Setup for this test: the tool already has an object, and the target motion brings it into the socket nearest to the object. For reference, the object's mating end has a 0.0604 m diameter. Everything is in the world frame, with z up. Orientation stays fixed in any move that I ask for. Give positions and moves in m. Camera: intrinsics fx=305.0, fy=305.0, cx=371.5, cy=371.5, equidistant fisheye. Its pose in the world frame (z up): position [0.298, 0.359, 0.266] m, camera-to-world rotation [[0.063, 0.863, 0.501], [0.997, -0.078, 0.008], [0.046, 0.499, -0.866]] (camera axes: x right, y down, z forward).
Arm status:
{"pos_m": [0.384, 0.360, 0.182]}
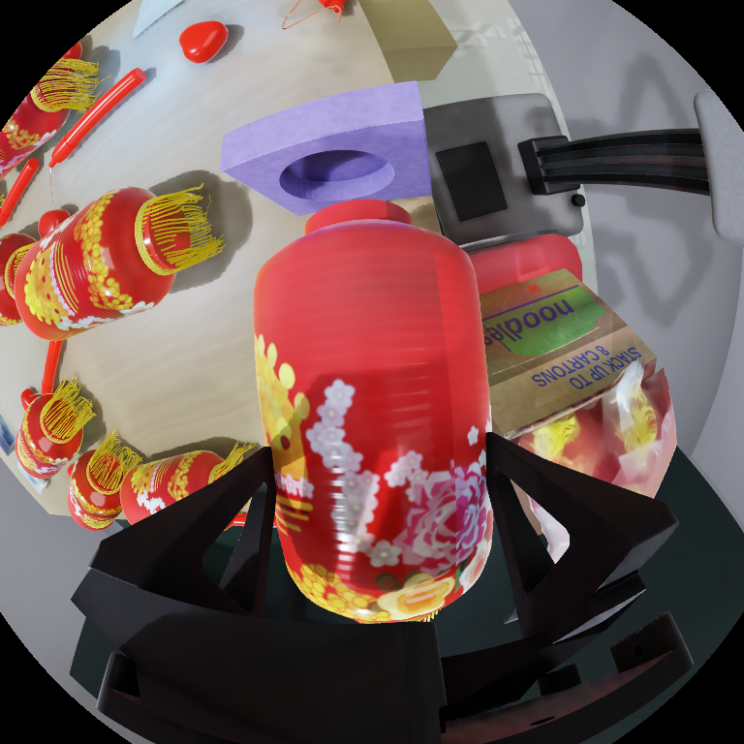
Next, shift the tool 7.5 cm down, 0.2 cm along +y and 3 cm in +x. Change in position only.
[0.030, 0.002, -0.075]
